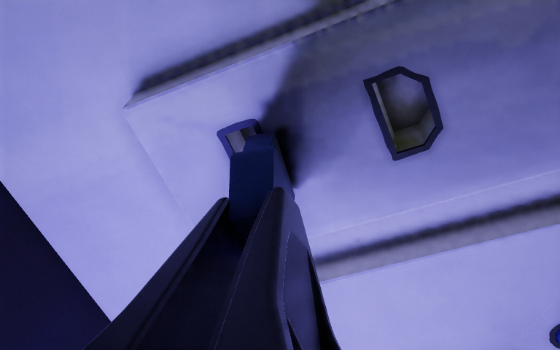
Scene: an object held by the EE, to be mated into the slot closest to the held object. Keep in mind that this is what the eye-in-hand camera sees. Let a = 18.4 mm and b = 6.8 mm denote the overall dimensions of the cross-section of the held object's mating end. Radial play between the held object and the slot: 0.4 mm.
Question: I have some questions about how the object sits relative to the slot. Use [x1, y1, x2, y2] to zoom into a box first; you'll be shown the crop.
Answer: [180, 90, 330, 240]
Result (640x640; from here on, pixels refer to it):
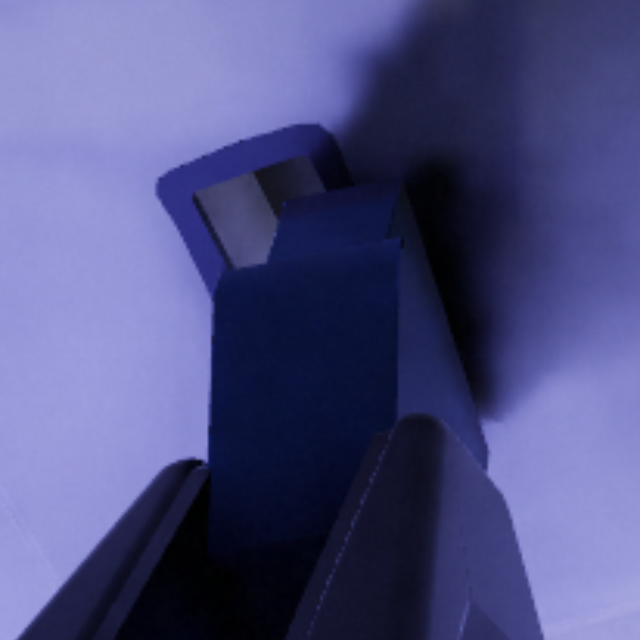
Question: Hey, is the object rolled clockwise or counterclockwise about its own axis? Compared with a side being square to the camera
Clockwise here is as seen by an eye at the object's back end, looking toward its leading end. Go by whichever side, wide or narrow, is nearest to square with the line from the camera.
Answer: Counterclockwise
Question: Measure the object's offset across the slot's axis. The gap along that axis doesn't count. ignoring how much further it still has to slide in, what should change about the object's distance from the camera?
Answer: make it farther
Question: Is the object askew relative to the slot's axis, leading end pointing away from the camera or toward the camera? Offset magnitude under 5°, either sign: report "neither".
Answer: neither
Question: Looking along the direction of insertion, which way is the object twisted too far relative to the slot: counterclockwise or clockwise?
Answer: clockwise
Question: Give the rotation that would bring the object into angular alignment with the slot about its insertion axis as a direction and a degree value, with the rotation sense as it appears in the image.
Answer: anticlockwise 8 deg
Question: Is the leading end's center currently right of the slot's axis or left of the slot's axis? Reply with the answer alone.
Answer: Right
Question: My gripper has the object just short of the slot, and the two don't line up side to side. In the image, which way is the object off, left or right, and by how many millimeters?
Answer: Right, 4 mm
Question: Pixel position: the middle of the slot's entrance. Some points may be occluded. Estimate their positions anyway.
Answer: (320, 316)
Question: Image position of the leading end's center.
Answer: (390, 330)
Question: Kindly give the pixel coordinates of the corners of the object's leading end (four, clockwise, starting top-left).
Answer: (283, 200), (402, 176), (490, 453), (379, 472)
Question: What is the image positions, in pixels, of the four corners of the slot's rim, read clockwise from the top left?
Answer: (186, 192), (307, 150), (447, 432), (331, 467)
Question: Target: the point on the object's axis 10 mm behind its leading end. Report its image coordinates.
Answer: (367, 432)
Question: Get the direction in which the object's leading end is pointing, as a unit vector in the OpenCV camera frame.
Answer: [0.10, -0.54, 0.84]
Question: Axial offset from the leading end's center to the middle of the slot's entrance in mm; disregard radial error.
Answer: 2 mm
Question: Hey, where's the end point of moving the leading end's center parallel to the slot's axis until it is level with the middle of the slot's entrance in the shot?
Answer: (395, 310)
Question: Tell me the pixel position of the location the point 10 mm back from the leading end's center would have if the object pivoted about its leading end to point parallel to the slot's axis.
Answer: (365, 428)
